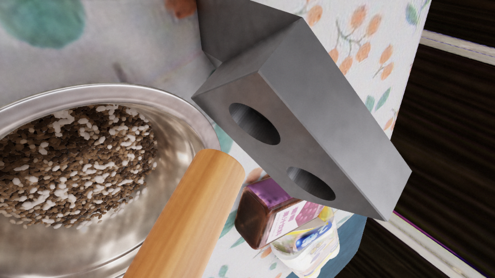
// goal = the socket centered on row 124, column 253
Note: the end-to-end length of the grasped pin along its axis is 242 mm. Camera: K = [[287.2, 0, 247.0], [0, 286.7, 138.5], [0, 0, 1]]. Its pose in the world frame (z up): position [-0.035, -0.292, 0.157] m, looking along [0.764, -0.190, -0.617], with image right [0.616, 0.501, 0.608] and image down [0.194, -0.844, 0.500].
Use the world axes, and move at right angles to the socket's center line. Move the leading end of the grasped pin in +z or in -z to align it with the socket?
+z
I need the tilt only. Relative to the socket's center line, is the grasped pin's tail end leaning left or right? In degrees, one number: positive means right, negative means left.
9
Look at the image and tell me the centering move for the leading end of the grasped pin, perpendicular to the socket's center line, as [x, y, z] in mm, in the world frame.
[-11.5, 9.4, 11.5]
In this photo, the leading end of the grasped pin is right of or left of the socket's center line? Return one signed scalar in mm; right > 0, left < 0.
-0.7
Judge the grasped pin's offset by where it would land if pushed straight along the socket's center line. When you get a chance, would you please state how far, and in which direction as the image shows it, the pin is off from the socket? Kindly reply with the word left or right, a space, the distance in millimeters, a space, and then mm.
left 0.7 mm
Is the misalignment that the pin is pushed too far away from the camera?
Yes
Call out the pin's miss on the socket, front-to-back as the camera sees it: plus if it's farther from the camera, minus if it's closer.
+18.7 mm
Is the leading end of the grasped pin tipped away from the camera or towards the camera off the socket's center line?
away
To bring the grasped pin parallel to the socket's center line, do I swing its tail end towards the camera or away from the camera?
away
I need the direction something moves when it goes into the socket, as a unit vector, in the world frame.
[0.46, 0.85, -0.24]
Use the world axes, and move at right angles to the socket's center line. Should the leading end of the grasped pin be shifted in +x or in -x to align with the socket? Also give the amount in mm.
-x, 11.5 mm
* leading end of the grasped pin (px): (220, 165)
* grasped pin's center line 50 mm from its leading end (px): (169, 265)
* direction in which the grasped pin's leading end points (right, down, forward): [0.34, -0.72, 0.61]
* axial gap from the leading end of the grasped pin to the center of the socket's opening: 20.1 mm
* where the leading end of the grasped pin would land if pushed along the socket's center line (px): (244, 135)
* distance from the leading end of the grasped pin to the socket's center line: 18.7 mm
